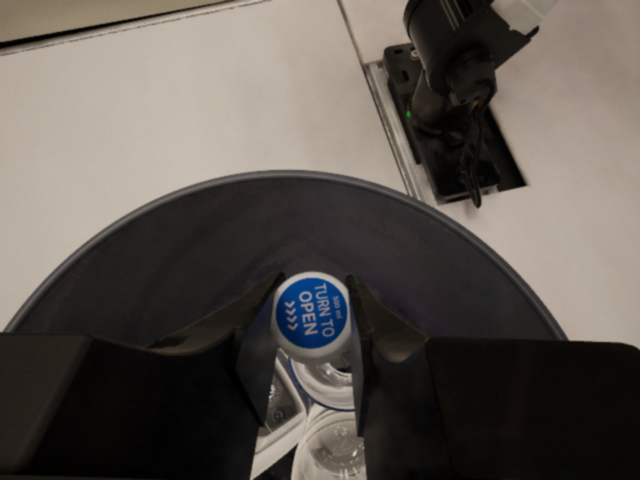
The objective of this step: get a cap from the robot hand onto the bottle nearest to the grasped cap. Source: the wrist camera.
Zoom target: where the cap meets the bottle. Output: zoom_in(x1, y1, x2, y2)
zoom_in(190, 210, 440, 460)
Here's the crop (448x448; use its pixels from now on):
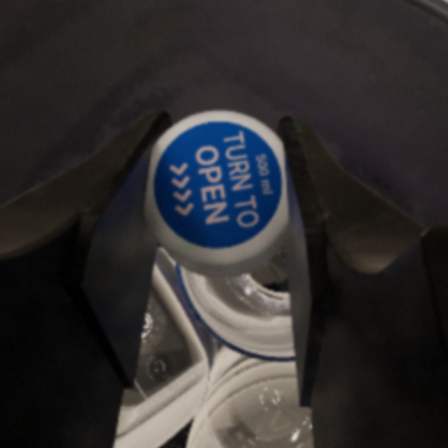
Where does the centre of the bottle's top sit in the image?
(288, 247)
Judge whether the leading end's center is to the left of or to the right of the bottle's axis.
left
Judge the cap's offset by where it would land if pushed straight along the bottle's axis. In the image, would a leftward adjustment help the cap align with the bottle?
No
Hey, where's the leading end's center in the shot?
(222, 201)
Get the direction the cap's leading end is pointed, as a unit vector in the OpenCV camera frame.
[0.04, 0.43, 0.90]
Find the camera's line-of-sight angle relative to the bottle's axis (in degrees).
4
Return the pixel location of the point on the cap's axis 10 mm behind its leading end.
(219, 190)
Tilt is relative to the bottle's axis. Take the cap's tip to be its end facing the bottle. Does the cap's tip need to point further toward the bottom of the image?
No
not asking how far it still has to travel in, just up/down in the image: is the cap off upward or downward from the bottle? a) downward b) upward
b
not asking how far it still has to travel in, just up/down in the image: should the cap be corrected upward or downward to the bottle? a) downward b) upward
a
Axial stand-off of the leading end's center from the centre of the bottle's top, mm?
Can't tell exactly from nearly end-on: roughly 3 to 20 mm. A look from the side would help.
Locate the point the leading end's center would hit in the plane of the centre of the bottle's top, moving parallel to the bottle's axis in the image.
(223, 205)
